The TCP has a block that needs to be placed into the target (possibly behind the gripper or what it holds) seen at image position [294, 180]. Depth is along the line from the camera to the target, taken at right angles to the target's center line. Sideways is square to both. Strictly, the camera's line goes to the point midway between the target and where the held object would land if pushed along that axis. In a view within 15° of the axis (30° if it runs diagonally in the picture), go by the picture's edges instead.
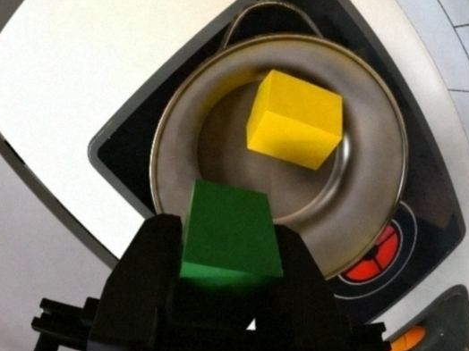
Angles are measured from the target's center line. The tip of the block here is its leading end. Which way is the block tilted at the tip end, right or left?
Right

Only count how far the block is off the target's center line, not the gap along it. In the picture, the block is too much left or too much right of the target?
Too much left

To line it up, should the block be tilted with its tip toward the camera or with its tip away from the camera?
Tilt it 13° with its tip away from the camera.

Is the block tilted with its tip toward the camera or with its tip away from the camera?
It's tilted 13° with its tip toward the camera.

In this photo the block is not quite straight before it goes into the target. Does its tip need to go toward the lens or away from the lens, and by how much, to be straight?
Away from the lens, 13°

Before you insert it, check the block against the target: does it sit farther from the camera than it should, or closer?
Farther

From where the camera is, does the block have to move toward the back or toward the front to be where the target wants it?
front

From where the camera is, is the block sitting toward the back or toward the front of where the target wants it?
back
